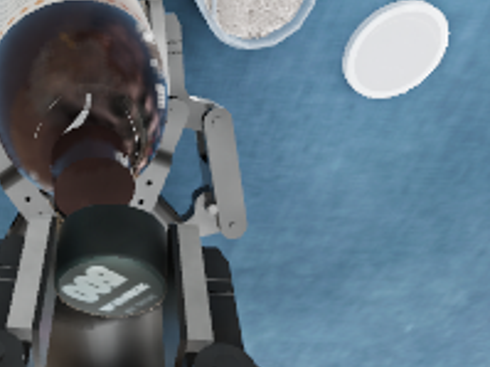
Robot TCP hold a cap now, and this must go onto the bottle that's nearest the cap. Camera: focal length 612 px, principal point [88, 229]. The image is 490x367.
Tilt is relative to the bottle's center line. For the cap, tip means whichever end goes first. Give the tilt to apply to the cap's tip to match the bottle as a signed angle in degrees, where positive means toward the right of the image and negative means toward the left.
-11°

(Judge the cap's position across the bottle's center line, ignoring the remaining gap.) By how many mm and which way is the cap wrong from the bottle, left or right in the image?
2.5 mm right

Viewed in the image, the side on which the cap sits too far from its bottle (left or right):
Right

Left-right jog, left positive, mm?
2.5 mm

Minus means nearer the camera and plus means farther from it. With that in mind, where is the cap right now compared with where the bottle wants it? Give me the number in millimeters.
-3.6 mm

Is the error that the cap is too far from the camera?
No

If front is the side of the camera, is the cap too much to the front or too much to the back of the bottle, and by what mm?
Too much to the front, 3.6 mm.

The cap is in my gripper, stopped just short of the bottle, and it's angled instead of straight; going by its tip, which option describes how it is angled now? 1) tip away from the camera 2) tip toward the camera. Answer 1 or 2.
2

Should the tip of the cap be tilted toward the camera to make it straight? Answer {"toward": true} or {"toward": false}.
{"toward": false}

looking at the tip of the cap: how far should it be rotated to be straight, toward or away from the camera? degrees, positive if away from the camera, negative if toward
+10°
